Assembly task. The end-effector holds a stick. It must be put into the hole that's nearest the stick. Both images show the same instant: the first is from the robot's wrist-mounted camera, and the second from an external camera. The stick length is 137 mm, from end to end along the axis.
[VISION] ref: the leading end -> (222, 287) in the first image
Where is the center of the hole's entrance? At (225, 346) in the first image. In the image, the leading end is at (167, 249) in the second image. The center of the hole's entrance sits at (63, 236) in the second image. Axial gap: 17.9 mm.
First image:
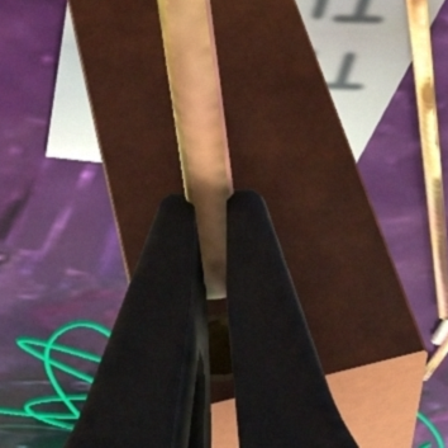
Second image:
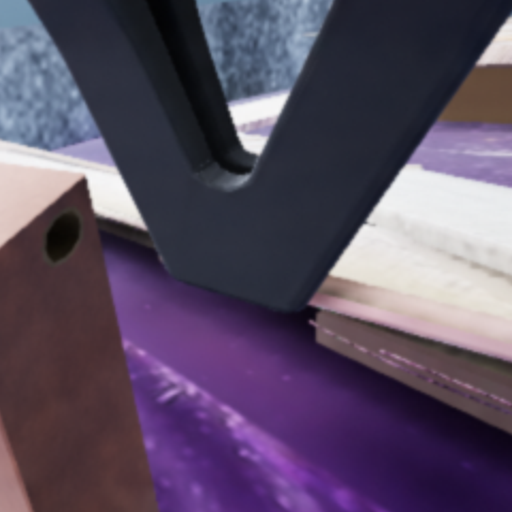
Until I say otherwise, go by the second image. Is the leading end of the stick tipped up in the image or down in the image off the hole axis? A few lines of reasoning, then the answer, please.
Leading end at (167, 249)
20 mm back along its center line: (351, 297)
If it were straight, that would be at (351, 291)
The difference has a component of 6.0 px down in the image
At about 9.42 px/mm, that's 6.0 / 9.42 = 0.6 mm
Its back end leans asin(0.6 / 20) = 2° that way, so its leading end points up in the image
Answer: Up

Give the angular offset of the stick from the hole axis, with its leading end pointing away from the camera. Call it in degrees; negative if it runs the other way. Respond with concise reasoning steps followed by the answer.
If it were straight, the stick would be seen about 67° from end-on
It's seen about 69° from end-on
Its back end leans 69 - 67 = 2° farther from the camera, so its leading end points closer to the camera
Answer: -2

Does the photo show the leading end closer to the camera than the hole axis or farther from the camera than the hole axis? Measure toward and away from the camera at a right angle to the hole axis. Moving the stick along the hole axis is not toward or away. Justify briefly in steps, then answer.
The second image: leading end at (167, 249), hole at (63, 236)
The first image: leading end at (222, 287), hole at (225, 346)
Let g be the gap along the axis, d the offset away from the second image's camera, and s the offset downward in the second image
s ≈ -1.7 mm
In the second image it looks 14.0 mm out along the axis: 0.82 g + 0.57 d + 0.01 s = 14.0
In the first image it looks 0.3 mm across the axis (right is positive): -0.86 d + 0.51 s = 0.3
Solving: g = 18.0 mm, d = -1.4 mm
Answer: Closer

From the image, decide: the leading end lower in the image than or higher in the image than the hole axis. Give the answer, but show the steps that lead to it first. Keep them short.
Leading end at (167, 249), hole at (63, 236)
Gap along the axis ≈ 17.9 mm
Pushed straight in, it lands at (61, 224)
Its miss has a component of 10.4 px up in the image
Scale that way ≈ 6.05 px/mm
Offset = 10.4 / 6.05 = 1.7 mm
Answer: Higher
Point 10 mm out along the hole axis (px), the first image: (221, 305)
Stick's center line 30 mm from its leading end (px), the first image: (198, 110)
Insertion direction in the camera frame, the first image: [0.03, 0.65, 0.76]
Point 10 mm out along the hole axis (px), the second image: (117, 249)
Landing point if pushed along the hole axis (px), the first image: (228, 362)

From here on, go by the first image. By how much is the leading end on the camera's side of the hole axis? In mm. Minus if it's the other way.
2.2

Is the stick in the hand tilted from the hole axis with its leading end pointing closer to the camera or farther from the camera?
Closer

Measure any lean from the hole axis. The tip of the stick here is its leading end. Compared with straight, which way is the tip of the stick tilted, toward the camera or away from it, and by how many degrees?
Toward the camera, 3°
